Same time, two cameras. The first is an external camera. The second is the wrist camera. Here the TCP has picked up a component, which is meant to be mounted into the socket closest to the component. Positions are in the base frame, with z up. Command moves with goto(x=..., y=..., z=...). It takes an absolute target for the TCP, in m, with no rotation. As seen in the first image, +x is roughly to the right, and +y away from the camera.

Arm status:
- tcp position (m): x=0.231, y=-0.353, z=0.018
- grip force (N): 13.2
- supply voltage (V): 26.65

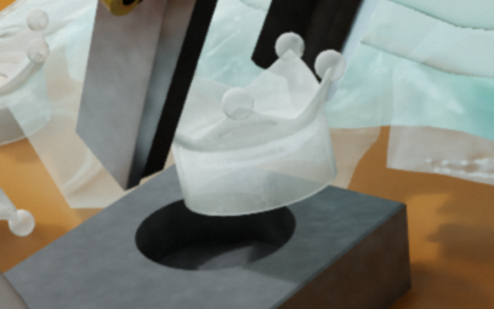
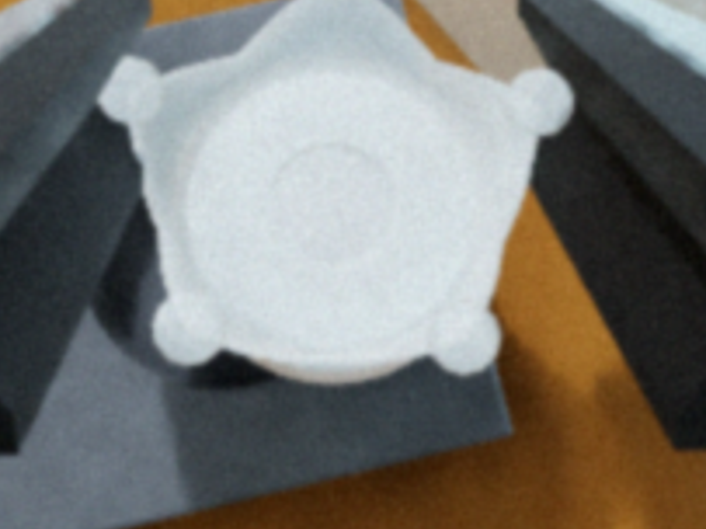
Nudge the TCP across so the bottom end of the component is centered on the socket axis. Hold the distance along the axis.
goto(x=0.220, y=-0.363, z=0.018)
